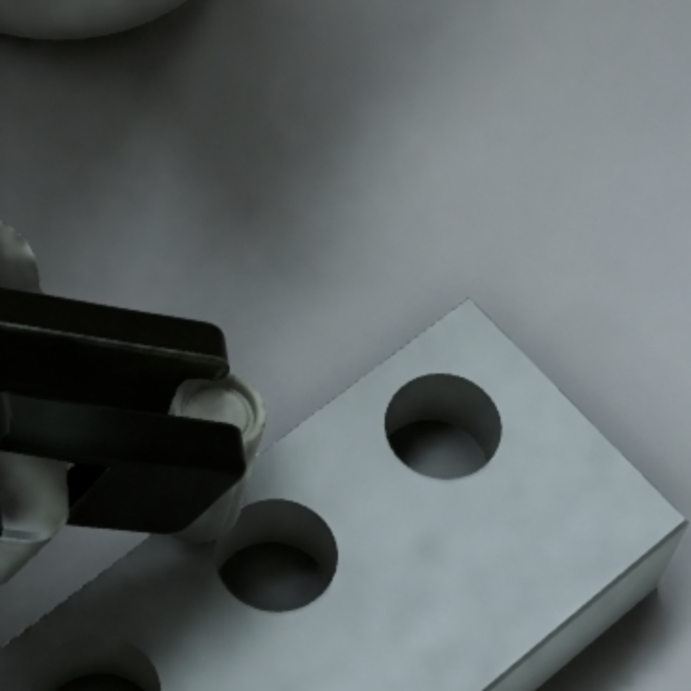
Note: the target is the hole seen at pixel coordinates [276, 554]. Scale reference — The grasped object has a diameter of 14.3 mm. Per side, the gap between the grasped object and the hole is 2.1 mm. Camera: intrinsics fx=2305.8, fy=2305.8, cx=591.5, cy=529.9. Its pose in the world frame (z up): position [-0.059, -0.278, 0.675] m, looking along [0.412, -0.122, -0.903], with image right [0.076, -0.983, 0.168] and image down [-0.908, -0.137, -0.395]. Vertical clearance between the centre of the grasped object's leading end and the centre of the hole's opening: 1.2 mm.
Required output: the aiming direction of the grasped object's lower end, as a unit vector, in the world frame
[-0.09, 0.11, -0.99]
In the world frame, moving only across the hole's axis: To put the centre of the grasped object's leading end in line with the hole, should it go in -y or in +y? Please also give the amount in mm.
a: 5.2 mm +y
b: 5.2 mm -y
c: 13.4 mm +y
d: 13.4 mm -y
d
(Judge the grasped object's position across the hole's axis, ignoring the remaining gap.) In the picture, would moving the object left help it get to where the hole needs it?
No
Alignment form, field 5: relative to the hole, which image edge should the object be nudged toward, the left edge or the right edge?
Right edge
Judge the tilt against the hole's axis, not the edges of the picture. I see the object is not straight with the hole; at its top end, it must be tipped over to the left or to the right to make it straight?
It must be tipped to the left.
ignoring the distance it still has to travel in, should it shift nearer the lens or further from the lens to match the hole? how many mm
nearer the lens, 7.3 mm
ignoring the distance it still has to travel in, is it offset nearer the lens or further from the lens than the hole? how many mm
further from the lens, 7.3 mm
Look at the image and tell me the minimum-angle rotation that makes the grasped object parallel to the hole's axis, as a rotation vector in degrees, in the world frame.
[-6, -5, 0]
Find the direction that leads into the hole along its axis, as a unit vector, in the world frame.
[0.00, 0.00, -1.00]
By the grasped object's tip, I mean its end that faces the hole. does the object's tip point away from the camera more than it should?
no
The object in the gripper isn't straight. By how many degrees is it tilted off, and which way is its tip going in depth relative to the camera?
4.5°, tip toward the camera
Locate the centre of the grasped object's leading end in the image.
(193,501)
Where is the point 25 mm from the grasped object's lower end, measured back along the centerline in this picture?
(216,419)
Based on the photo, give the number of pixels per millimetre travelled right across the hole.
6.7
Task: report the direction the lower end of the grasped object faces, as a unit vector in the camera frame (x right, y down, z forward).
[-0.28, 0.45, 0.85]
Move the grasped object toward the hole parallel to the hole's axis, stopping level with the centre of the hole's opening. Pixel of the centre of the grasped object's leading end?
(193,504)
